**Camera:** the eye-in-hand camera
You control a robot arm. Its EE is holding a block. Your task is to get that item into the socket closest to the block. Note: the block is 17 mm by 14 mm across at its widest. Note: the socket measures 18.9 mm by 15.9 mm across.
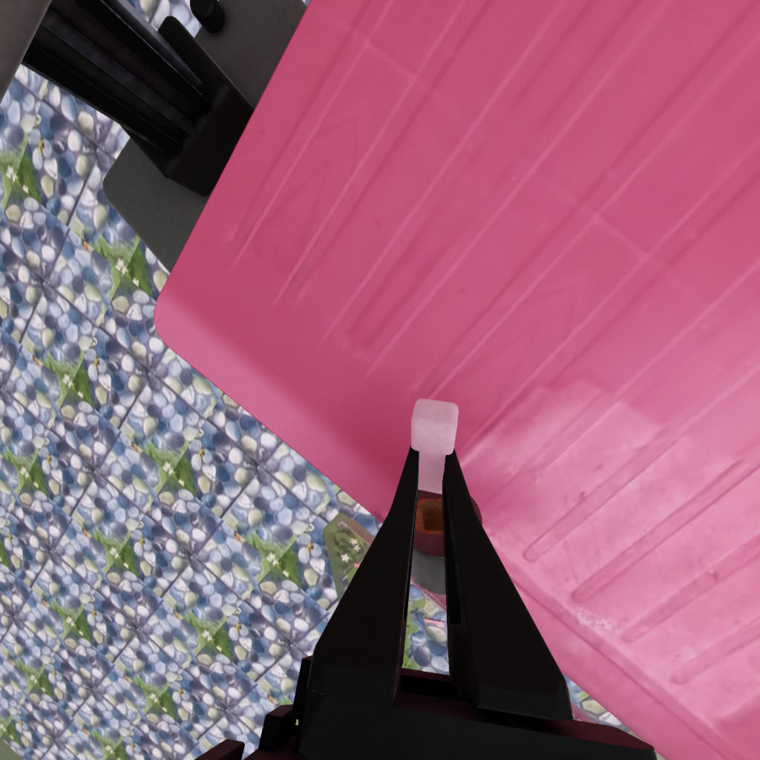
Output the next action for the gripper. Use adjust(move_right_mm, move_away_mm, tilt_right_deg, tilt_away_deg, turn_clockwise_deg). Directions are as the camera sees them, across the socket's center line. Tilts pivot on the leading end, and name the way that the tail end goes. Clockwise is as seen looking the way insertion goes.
adjust(2.9, -4.7, -5, 9, -7)

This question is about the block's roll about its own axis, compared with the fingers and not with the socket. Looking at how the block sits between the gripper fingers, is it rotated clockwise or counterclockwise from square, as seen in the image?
Clockwise

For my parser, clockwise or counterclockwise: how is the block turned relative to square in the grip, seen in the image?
clockwise

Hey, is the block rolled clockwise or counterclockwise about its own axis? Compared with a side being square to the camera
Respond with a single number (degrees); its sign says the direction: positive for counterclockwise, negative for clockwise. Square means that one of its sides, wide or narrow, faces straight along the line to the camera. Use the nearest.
-4
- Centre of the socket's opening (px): [439, 515]
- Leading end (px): [430, 480]
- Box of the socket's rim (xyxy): [419, 501, 459, 531]
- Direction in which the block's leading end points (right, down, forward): [0.06, 0.74, 0.67]
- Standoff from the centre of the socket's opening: 21.4 mm
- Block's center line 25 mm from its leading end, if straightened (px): [426, 443]
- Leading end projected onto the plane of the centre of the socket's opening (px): [432, 507]
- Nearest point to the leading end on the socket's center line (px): [436, 488]
